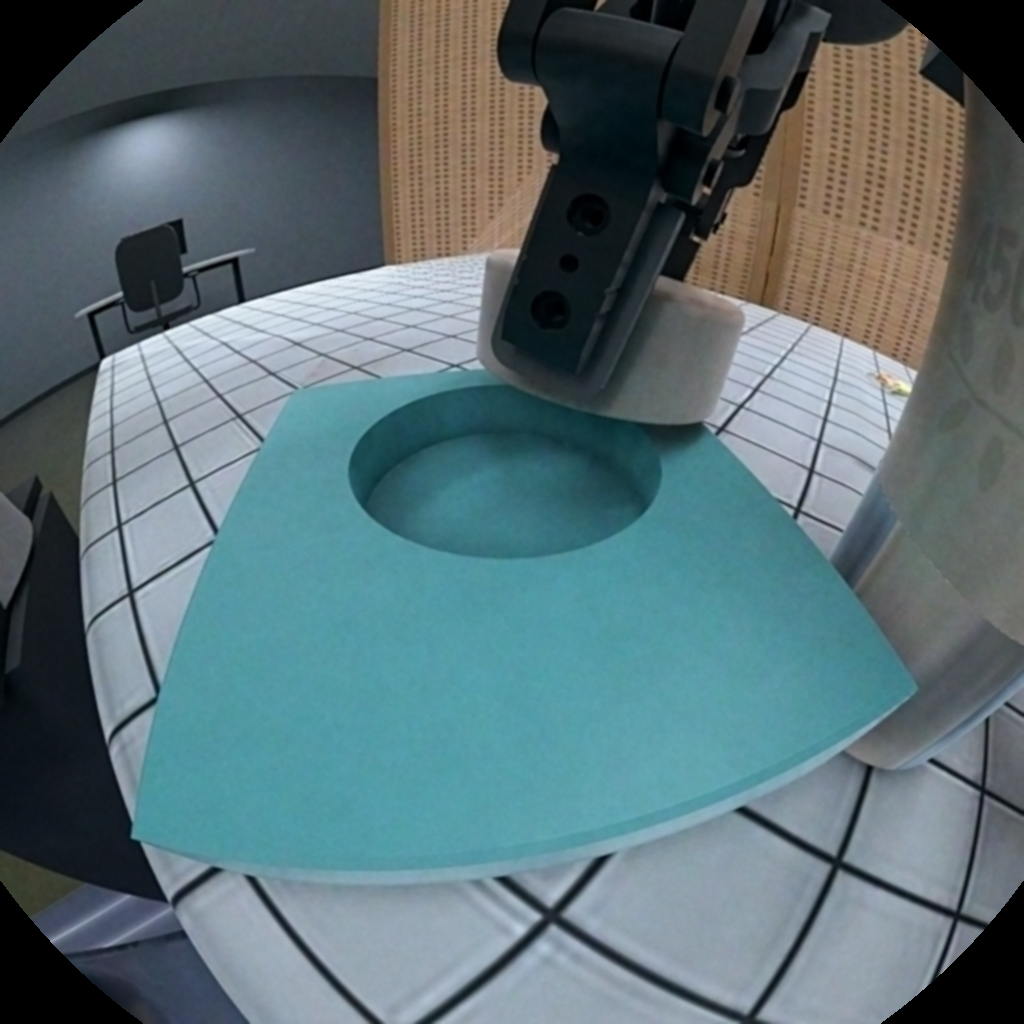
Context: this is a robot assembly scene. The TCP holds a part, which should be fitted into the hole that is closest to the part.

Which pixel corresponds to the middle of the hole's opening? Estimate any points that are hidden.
(505, 445)
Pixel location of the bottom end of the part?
(598, 368)
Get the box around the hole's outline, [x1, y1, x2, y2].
[348, 384, 661, 557]
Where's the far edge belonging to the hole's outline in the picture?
(520, 385)
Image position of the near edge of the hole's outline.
(476, 557)
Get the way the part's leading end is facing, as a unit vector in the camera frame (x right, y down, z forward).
[-0.13, 0.78, 0.61]
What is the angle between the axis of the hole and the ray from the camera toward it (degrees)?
59
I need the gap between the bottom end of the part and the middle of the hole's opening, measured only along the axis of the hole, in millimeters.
9
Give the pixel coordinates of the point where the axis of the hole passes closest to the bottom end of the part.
(505, 408)
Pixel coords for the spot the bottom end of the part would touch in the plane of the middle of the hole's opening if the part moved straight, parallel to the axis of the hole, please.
(594, 398)
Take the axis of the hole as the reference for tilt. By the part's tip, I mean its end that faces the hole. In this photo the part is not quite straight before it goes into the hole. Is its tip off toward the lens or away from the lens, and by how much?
Toward the lens, 3°
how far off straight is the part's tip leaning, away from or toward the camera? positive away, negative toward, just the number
-3°
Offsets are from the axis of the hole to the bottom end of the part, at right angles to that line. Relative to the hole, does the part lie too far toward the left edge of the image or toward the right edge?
It lies too far toward the right edge.
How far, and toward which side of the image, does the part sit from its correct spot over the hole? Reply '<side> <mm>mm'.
right 21mm
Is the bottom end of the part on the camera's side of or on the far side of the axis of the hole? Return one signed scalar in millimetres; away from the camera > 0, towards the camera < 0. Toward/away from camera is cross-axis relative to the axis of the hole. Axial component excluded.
28
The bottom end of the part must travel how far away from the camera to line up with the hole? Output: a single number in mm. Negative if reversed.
-28
